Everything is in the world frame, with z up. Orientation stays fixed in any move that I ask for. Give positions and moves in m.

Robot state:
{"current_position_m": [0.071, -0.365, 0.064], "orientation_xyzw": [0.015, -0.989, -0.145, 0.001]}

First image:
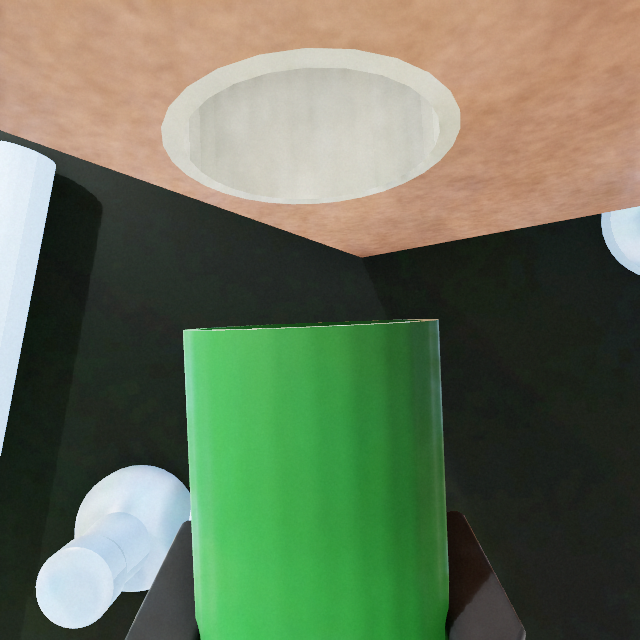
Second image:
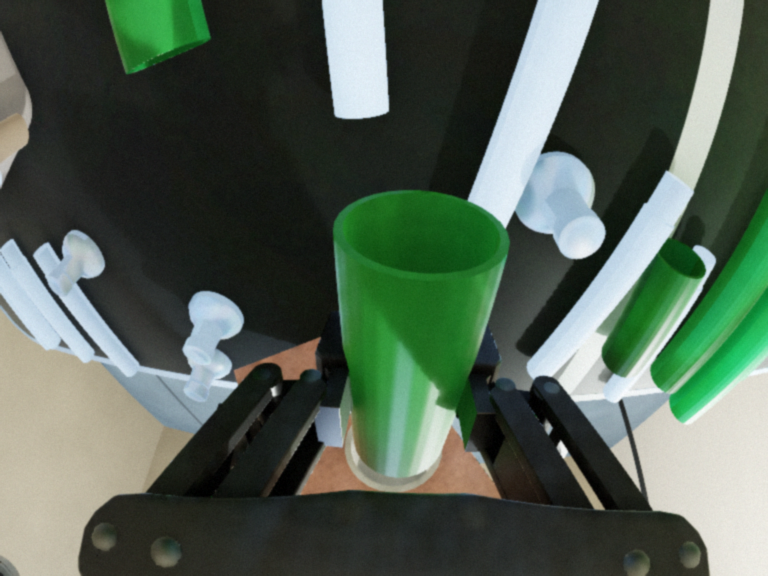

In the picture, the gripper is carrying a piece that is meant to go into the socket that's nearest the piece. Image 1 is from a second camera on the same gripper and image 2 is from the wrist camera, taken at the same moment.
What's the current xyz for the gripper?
[0.071, -0.365, 0.064]
